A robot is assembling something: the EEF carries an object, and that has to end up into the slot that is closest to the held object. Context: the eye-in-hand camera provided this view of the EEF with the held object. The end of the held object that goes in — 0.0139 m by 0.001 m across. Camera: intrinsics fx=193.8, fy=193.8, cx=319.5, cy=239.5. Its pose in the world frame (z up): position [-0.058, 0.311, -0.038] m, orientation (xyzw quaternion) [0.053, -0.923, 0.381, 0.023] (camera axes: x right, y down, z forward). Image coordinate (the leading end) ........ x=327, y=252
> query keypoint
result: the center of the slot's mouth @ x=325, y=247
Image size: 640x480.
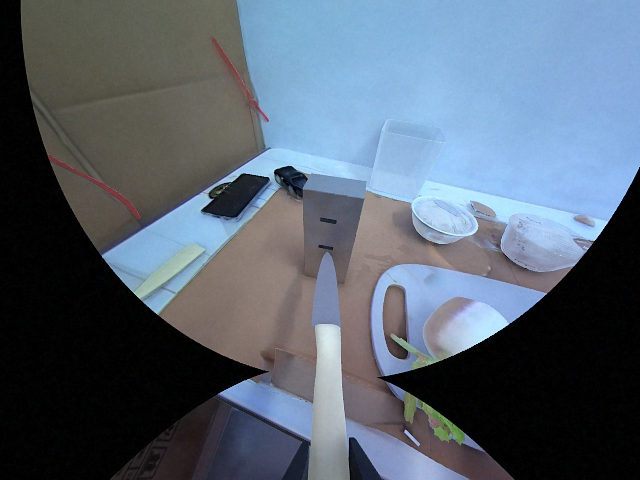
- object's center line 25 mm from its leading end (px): x=327, y=265
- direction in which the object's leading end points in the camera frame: [0.04, -0.51, 0.86]
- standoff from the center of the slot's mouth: 5.1 mm
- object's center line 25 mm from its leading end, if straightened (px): x=323, y=268

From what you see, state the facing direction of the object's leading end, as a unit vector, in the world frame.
[0.02, -0.97, -0.24]

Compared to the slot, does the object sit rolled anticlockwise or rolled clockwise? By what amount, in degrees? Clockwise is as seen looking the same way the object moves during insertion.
Can't tell exactly from this view: somewhere between 27 degrees clockwise and 4 degrees anticlockwise. I'd look again from closer, or from another side.

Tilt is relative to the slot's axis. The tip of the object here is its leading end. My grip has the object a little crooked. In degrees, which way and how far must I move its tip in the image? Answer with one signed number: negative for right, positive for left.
-8°

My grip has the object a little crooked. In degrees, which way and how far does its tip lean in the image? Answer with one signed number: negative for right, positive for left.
8°

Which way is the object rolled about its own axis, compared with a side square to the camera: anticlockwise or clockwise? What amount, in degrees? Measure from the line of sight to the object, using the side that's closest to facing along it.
Hard to tell from this view: probably between 13 degrees clockwise and 18 degrees anticlockwise. A closer look or another angle would help.

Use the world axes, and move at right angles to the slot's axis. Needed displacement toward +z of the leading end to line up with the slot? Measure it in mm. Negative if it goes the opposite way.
2.4

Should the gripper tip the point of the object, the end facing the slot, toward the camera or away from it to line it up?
Toward the camera

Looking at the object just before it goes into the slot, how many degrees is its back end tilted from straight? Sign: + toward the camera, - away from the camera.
+15°

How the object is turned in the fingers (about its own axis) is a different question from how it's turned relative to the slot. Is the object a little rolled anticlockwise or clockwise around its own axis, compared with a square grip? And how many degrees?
Unclear from this view: somewhere between 23 degrees clockwise and 8 degrees anticlockwise. A closer look or another angle would help.

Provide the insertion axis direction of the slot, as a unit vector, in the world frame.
[-0.14, -0.99, 0.00]
